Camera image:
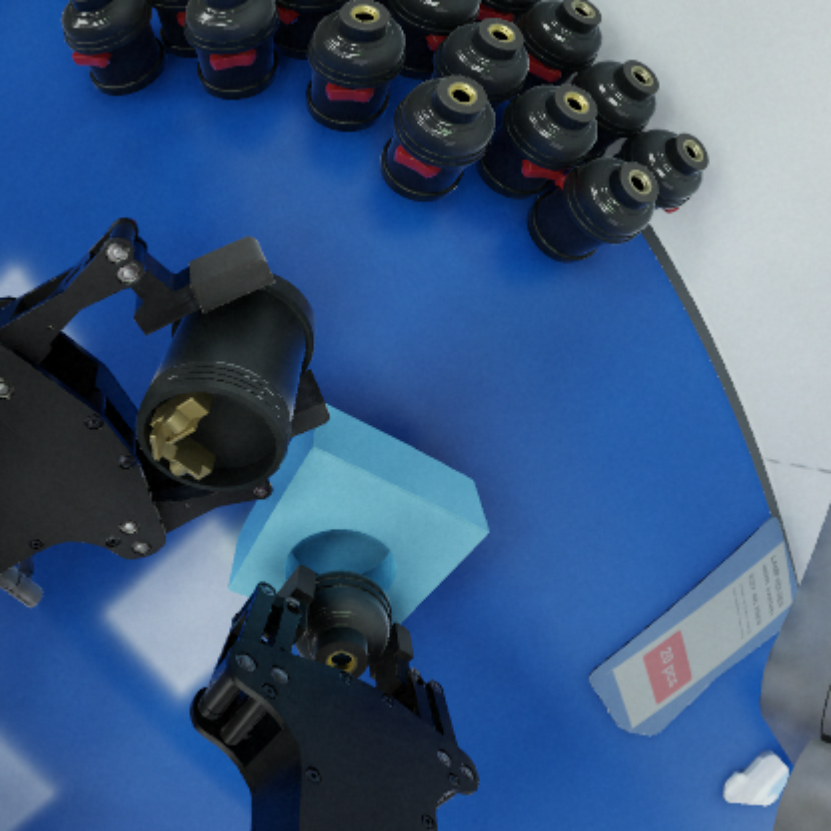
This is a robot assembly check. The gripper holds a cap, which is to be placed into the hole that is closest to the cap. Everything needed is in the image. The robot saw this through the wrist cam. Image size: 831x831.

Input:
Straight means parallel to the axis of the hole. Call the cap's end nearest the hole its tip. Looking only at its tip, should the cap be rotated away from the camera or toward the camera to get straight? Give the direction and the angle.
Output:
Toward the camera, 15°

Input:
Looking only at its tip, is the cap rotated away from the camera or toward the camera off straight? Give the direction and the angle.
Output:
Away from the camera, 15°

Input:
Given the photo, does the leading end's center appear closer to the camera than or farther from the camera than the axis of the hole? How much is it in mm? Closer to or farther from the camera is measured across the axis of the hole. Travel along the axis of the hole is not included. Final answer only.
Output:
farther, 18.6 mm

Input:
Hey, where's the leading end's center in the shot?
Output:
x=340, y=613

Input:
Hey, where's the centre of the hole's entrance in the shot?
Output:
x=340, y=572

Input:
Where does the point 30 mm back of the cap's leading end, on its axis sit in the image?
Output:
x=341, y=661

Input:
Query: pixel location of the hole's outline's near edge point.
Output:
x=340, y=529

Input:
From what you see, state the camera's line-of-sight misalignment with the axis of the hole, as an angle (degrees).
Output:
45°

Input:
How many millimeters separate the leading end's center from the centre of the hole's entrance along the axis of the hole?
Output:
5.1 mm

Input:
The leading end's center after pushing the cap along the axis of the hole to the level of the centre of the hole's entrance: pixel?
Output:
x=340, y=604

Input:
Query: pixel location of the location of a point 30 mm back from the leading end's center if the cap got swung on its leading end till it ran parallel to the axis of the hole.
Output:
x=340, y=675

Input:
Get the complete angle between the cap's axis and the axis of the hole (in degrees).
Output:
15°
